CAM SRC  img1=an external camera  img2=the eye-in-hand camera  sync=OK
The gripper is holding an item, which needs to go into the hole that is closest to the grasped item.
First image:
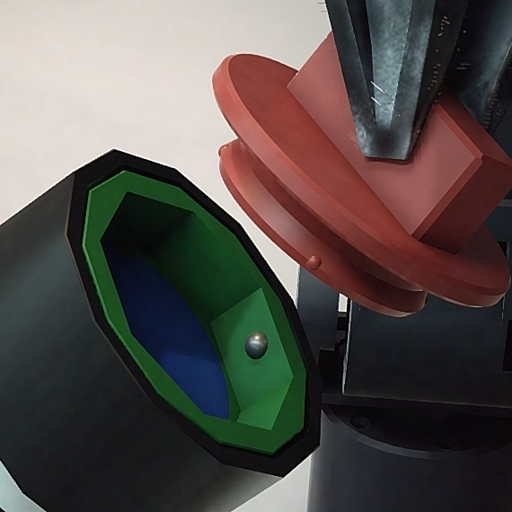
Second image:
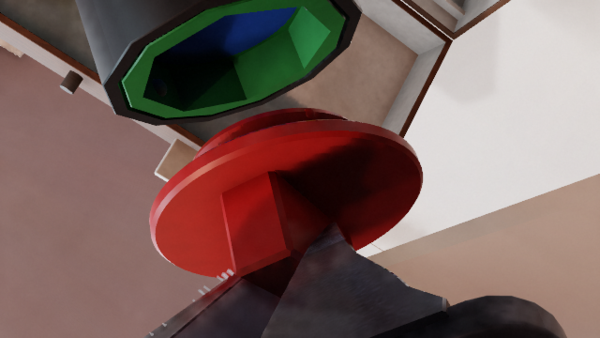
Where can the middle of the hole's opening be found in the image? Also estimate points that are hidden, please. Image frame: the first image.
(198, 310)
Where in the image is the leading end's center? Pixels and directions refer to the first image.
(316, 234)
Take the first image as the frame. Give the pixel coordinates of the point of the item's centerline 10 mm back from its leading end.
(354, 187)
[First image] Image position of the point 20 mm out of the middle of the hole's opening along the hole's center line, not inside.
(288, 248)
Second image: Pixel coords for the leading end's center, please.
(277, 164)
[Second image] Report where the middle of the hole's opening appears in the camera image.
(237, 64)
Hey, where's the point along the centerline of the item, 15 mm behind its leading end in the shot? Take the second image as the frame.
(292, 222)
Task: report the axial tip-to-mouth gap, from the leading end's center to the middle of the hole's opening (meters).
0.026
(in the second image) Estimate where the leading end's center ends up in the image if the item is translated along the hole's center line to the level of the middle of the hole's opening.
(240, 64)
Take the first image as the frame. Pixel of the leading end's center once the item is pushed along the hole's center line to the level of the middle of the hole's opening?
(200, 313)
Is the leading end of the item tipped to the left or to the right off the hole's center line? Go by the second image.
right
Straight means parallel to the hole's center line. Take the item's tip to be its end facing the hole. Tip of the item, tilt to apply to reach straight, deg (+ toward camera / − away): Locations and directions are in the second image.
18°
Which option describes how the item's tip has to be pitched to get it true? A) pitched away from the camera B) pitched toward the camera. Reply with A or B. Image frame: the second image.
B
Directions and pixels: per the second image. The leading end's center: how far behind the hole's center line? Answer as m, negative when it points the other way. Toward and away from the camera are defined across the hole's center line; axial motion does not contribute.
0.001
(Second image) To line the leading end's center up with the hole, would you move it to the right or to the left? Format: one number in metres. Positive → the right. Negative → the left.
0.000
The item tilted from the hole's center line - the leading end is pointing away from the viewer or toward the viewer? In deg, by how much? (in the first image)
10° toward
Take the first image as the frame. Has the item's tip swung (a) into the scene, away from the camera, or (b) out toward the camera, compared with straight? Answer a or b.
b
